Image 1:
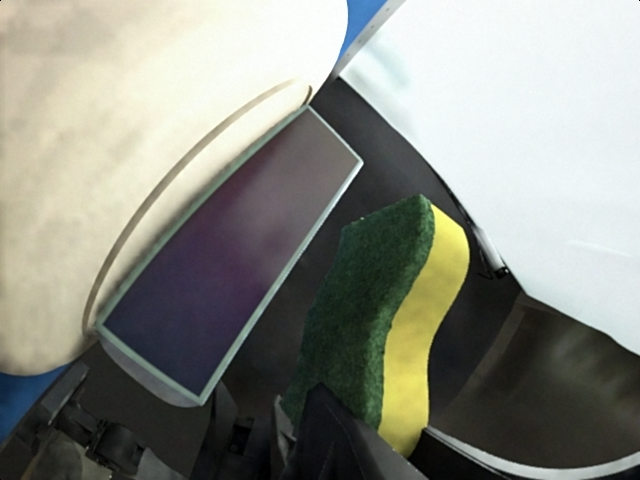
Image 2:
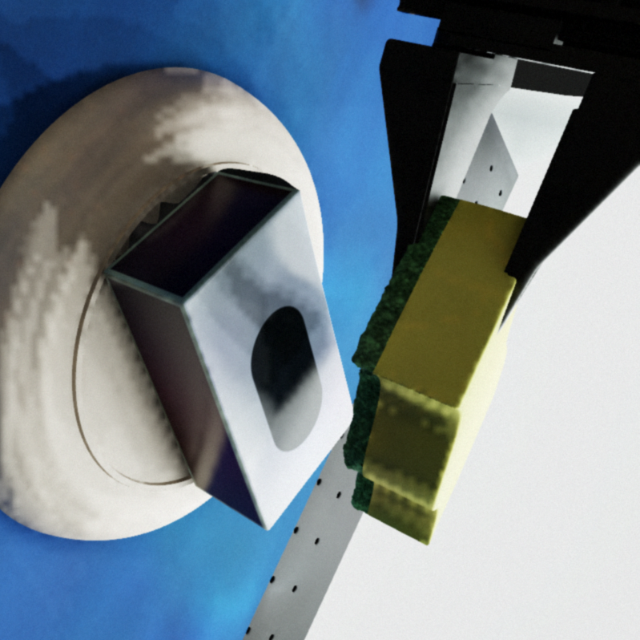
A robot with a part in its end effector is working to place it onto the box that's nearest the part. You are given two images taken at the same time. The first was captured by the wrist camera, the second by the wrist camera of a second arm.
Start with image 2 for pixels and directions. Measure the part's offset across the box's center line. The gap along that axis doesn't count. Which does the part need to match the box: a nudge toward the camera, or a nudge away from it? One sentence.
It needs a nudge toward the camera.

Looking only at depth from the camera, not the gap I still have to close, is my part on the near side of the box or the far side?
It's on the far side.

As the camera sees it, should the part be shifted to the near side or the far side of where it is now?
the near side

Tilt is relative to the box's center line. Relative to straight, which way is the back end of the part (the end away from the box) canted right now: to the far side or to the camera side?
Far side

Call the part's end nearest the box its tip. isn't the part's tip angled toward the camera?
yes

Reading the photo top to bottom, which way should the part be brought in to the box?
Toward the bottom
